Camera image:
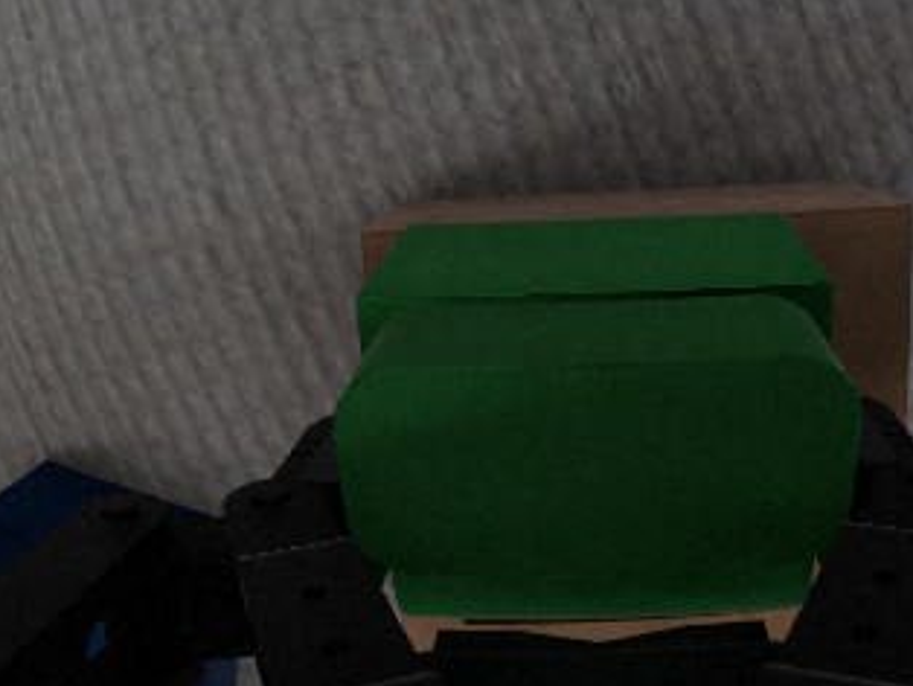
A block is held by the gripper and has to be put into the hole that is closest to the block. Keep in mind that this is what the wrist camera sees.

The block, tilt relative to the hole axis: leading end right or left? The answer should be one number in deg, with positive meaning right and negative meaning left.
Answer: 1

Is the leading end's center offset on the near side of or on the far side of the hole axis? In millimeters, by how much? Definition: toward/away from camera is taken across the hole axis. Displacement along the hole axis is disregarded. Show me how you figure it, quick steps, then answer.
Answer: Leading end at (599, 391), hole at (624, 475)
Gap along the axis ≈ 7.9 mm
Pushed straight in, it lands at (598, 377)
Its miss has a component of 99.3 px to the near side
Scale that way ≈ 4.96 px/mm
Offset = 99.3 / 4.96 = 20.0 mm
So: Near side, 20.0 mm

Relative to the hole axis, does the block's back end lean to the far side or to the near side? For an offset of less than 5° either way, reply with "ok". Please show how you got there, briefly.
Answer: Leading end at (599, 391)
50 mm back along its center line: (600, 555)
If it were straight, that would be at (606, 515)
The difference has a component of 40.6 px to the far side
At about 6.88 px/mm, that's 40.6 / 6.88 = 5.9 mm
Its back end leans asin(5.9 / 50) = 7° that way, so its leading end points to the near side
So: Far side

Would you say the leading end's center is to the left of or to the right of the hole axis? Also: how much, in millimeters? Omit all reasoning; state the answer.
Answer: Left, 3.2 mm

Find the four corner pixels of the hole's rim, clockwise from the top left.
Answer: (435, 313), (799, 295), (791, 608), (463, 624)

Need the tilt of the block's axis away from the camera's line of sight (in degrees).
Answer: 25°

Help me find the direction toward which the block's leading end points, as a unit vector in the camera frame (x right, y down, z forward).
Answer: [0.05, -0.19, 0.98]

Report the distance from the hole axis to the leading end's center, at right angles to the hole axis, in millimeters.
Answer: 20.3 mm
